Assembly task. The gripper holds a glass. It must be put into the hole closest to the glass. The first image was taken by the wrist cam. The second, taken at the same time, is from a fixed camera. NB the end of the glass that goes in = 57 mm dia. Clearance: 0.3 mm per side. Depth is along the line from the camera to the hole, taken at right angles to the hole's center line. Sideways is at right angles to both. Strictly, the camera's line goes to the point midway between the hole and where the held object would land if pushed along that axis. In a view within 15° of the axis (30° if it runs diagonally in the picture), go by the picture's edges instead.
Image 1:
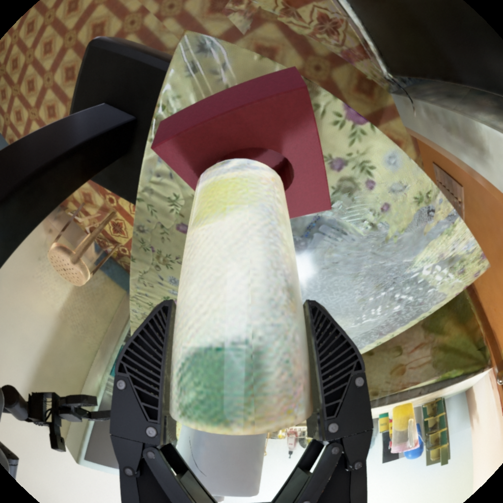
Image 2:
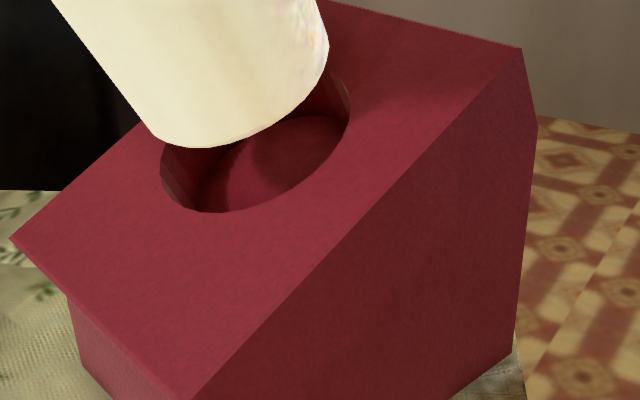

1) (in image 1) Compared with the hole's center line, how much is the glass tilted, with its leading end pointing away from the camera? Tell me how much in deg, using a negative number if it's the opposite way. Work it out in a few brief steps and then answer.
Leading end at (239, 187)
50 mm back along its center line: (239, 259)
If it were straight, that would be at (242, 259)
The difference has a component of 0.6 px nearer to the camera
At about 0.68 px/mm, that's 0.6 / 0.68 = 0.9 mm
Its rear end leans asin(0.9 / 50) = 1° that way, so its leading end points further from the camera
Answer: +1
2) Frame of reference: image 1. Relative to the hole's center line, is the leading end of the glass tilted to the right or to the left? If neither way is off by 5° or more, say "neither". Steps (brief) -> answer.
Leading end at (239, 187)
50 mm back along its center line: (239, 259)
If it were straight, that would be at (242, 259)
The difference has a component of 3.1 px to the left
At about 1.84 px/mm, that's 3.1 / 1.84 = 1.7 mm
Its rear end leans asin(1.7 / 50) = 2° that way, so its leading end points to the right
Answer: neither
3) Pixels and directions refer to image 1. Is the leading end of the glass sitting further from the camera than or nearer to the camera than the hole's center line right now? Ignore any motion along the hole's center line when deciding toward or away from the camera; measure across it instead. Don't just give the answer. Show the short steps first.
Image 1: leading end at (239, 187), hole at (252, 178)
Image 2: leading end at (239, 83), hole at (252, 132)
Let g be the gap along the axis, d the offset away from image 1's camera, and s the offset to the right in image 1
s ≈ -8.7 mm
In image 1 it looks 5.0 mm out along the axis: 0.75 g + 0.66 d + 0.02 s = 5.0
In image 2 it looks 3.6 mm across the axis (right is positive): -1.0 d + 0.02 s = 3.6
Solving: g = 10.2 mm, d = -3.8 mm
Answer: nearer
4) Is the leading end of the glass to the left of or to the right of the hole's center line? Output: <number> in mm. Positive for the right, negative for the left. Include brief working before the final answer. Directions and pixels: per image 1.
Leading end at (239, 187), hole at (252, 178)
Gap along the axis ≈ 10.4 mm
Pushed straight in, it lands at (239, 175)
Its miss has a component of 12.8 px to the left
Scale that way ≈ 1.47 px/mm
Offset = 12.8 / 1.47 = 8.7 mm
Answer: -8.7
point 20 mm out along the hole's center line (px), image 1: (254, 202)
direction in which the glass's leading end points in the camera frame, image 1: [-0.02, -0.91, 0.41]
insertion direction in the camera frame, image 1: [-0.05, -0.92, 0.39]
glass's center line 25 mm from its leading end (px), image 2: (198, 8)
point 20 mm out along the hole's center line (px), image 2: (220, 78)
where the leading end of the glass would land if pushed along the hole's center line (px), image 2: (254, 110)
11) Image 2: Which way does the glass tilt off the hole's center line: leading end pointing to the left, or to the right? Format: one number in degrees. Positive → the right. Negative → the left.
-1
